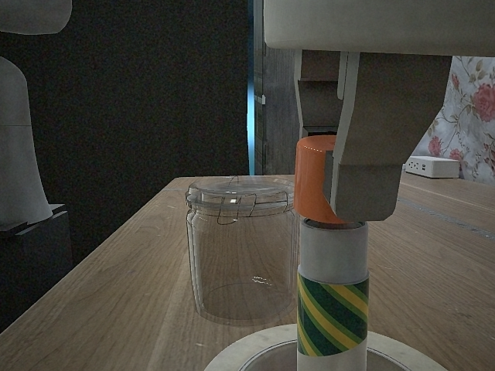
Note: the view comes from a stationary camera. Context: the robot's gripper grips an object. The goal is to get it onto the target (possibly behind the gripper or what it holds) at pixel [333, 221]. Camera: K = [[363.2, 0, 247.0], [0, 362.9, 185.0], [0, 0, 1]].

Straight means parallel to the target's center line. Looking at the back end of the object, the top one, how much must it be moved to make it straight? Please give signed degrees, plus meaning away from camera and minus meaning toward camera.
+11°

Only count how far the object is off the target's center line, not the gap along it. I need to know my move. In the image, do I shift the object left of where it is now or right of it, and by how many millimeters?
Right of it, 2 mm

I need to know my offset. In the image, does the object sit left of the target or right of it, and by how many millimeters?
Left of it, 2 mm

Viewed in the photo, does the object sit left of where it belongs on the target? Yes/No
Yes

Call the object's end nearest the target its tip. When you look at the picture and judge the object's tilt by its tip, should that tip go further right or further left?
The tip should go further right.

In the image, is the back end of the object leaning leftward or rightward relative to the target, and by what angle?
Rightward, 4°

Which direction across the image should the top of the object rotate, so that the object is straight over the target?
Left
